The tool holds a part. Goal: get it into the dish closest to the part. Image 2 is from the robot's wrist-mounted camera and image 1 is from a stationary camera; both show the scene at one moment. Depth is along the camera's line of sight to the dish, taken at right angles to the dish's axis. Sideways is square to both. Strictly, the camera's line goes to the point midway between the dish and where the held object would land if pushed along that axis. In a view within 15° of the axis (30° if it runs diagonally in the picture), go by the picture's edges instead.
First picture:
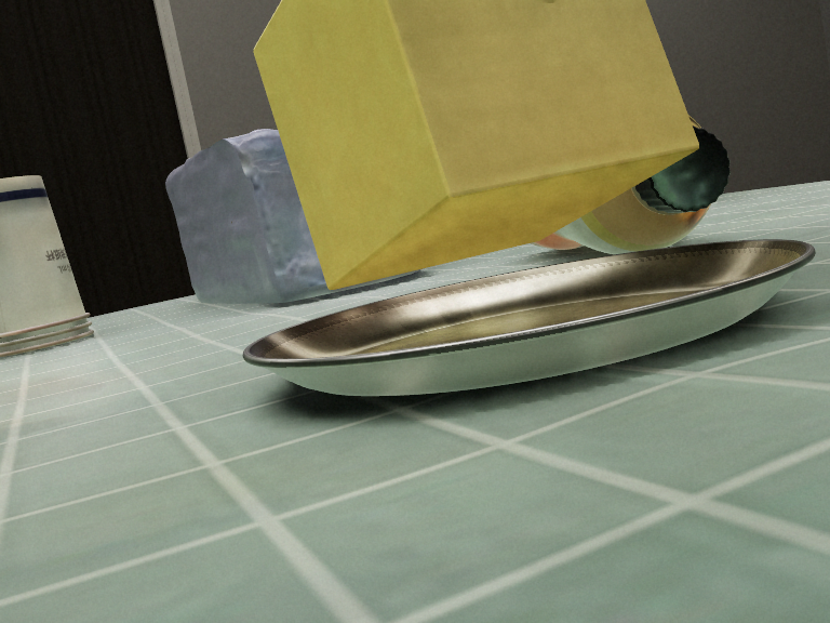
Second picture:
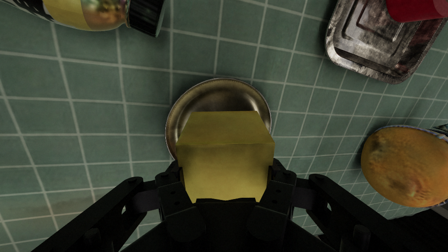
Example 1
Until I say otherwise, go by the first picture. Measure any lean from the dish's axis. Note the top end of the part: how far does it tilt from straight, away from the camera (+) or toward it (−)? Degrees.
12°
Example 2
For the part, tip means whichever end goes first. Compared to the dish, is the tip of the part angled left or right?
Right.
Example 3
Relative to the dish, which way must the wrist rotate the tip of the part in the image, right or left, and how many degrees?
Left, 8 degrees
